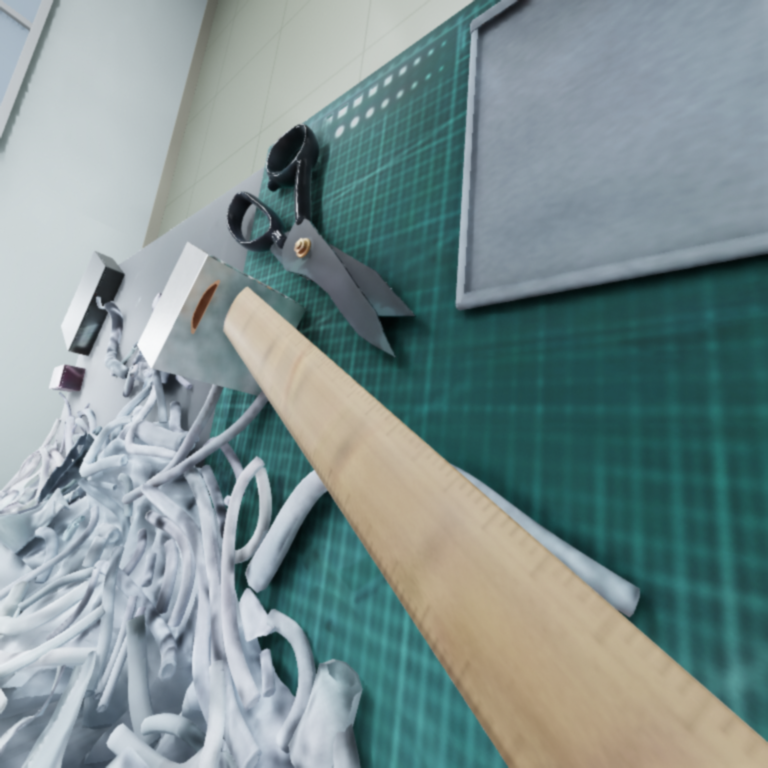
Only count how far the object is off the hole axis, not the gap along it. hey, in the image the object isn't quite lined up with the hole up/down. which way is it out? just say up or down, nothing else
up

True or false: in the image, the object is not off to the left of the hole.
True

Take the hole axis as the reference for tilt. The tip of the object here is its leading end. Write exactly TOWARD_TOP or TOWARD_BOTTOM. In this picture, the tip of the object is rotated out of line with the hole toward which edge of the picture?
TOWARD_BOTTOM

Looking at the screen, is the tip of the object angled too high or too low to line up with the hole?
Too low

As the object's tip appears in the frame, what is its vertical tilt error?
Tip tilted down

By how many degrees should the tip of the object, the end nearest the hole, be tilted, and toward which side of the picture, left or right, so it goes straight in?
8° to the left

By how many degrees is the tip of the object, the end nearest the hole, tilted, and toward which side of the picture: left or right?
8° to the right
